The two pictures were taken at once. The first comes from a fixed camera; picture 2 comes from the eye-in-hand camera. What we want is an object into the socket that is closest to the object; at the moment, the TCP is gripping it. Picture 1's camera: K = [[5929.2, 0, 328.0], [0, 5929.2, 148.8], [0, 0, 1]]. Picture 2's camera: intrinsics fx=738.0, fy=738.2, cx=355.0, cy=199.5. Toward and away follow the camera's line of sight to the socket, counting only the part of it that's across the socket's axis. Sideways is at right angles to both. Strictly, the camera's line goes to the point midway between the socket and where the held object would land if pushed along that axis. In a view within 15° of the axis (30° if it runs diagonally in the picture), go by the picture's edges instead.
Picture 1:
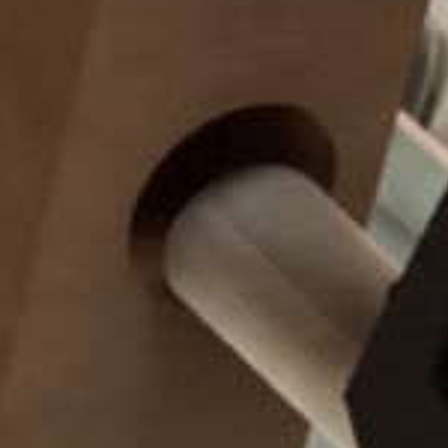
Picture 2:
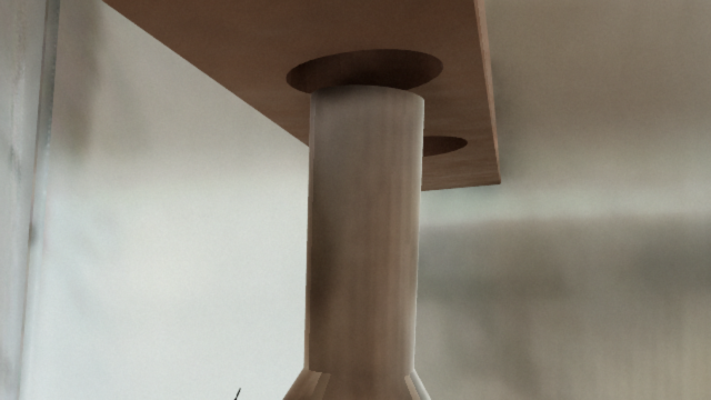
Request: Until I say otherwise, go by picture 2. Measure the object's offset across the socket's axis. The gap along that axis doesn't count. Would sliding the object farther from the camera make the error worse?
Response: Yes
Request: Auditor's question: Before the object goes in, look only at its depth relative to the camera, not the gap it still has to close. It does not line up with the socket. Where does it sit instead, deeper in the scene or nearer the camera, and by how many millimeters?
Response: Deeper in the scene, 1.8 mm
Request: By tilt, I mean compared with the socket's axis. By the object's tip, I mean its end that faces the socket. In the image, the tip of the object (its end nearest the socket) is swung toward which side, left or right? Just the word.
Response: right
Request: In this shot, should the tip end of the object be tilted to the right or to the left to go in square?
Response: It should be tilted to the left.
